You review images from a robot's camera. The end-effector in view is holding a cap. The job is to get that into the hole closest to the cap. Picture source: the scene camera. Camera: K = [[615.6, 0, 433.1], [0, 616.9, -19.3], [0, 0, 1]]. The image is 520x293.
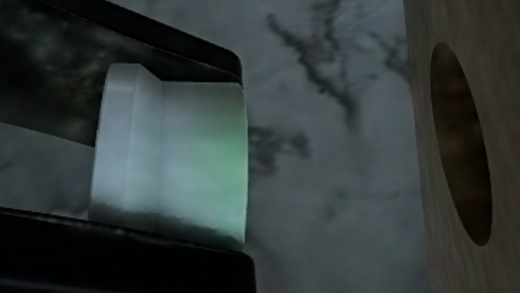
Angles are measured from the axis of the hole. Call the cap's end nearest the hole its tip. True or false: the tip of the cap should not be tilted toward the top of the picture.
False
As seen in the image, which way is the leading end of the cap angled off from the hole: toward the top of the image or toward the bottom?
bottom
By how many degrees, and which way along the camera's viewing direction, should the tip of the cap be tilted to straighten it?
13° toward the camera
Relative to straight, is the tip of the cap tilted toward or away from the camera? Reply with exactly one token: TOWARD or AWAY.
AWAY
